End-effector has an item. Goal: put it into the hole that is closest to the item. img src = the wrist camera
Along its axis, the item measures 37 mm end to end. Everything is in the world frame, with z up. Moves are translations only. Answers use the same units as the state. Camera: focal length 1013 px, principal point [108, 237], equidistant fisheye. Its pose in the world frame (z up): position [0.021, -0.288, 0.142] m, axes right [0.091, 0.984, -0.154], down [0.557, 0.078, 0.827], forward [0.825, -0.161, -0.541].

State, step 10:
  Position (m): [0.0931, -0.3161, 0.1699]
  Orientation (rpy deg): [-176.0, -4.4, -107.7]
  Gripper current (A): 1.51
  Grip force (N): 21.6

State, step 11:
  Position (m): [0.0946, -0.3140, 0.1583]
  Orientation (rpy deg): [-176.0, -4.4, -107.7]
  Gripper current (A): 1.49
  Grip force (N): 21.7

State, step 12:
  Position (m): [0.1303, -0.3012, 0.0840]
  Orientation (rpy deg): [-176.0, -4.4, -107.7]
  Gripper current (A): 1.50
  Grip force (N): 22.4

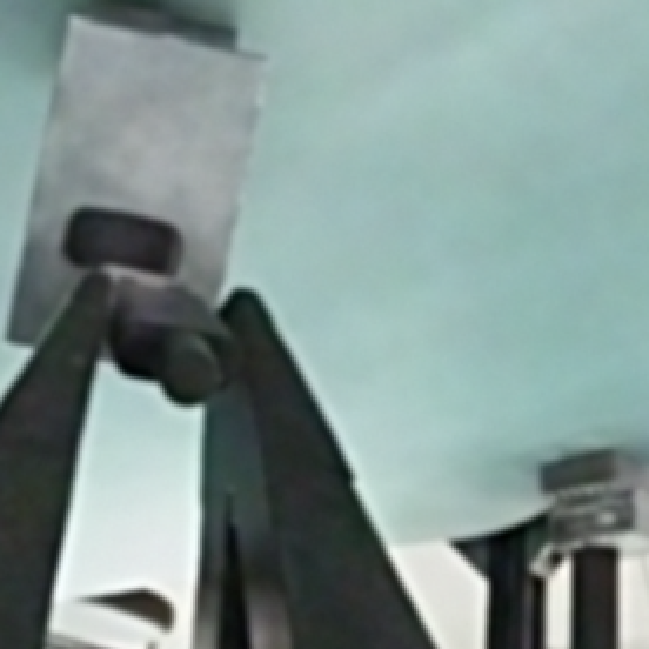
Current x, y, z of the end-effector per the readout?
[0.1303, -0.3012, 0.0840]
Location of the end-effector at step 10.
[0.0931, -0.3161, 0.1699]
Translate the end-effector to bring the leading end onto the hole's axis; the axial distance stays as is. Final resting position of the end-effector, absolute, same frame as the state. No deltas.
[0.1269, -0.3041, 0.0798]
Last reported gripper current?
1.50 A
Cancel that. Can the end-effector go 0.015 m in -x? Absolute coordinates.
[0.1153, -0.3012, 0.0840]
